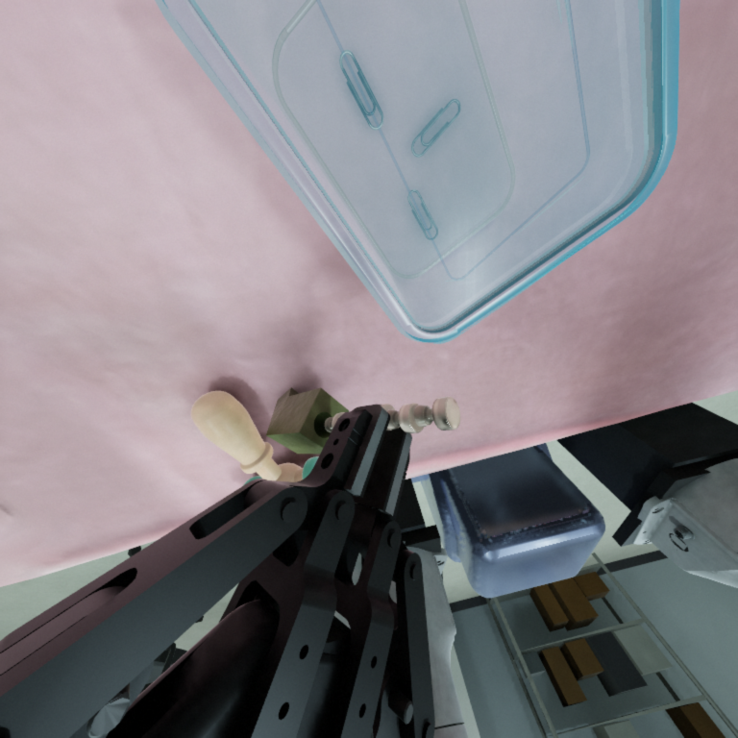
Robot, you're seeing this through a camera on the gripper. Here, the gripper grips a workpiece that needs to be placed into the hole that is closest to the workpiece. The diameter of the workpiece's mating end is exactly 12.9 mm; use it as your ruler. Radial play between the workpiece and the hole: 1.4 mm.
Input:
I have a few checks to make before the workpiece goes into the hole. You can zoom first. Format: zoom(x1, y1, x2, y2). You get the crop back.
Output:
zoom(270, 380, 370, 480)
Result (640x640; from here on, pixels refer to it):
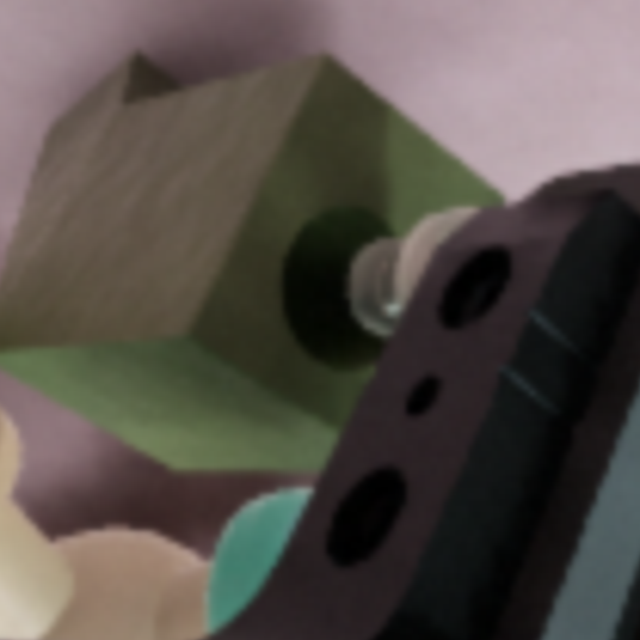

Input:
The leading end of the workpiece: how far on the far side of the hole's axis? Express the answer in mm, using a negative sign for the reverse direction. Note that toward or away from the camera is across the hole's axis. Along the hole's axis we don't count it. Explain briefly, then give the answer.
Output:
Leading end at (380, 288), hole at (349, 287)
Gap along the axis ≈ 2.5 mm
Pushed straight in, it lands at (364, 290)
Its miss has a component of 14.6 px to the far side
Scale that way ≈ 8.24 px/mm
Offset = 14.6 / 8.24 = 1.8 mm
So: 1.8

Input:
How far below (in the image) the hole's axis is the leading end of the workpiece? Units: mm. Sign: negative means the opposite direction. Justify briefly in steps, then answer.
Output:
Leading end at (380, 288), hole at (349, 287)
Gap along the axis ≈ 2.5 mm
Pushed straight in, it lands at (364, 290)
Its miss has a component of 4.3 px toward the bottom of the picture
Scale that way ≈ 10.44 px/mm
Offset = 4.3 / 10.44 = 0.4 mm
So: 0.4

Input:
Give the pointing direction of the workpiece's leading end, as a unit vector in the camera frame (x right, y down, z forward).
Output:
[-0.70, 0.21, 0.68]
